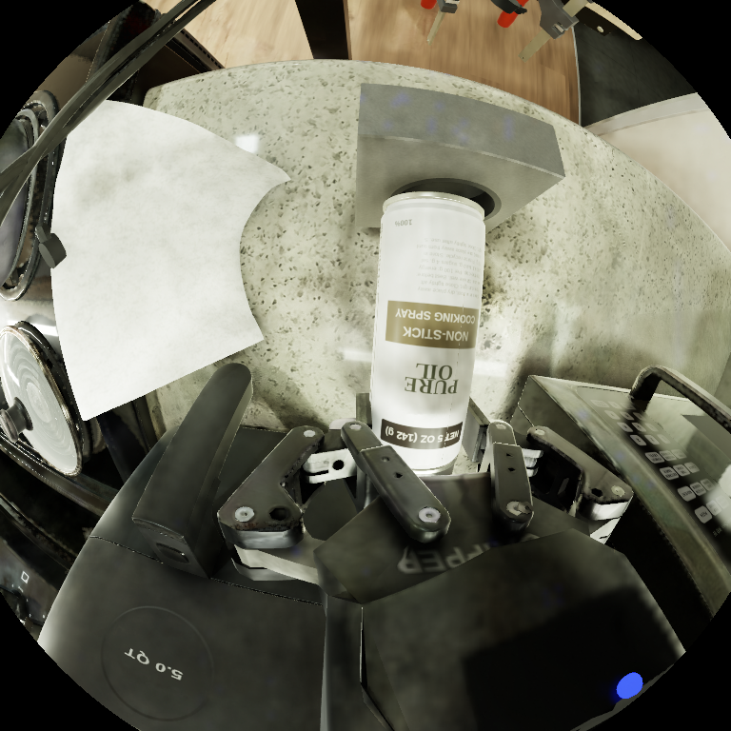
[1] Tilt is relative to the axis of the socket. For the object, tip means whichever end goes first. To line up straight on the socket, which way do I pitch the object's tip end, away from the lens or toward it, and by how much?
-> Away from the lens, 6°
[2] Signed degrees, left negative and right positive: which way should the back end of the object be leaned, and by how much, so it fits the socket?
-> +3°
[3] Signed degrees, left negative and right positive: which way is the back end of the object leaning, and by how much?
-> -3°
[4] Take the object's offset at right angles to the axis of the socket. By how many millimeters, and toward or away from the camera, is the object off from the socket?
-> 7.0 mm toward the camera.
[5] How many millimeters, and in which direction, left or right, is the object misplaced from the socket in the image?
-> 5.9 mm, left
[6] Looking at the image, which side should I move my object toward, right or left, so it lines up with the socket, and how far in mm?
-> Right, 5.9 mm
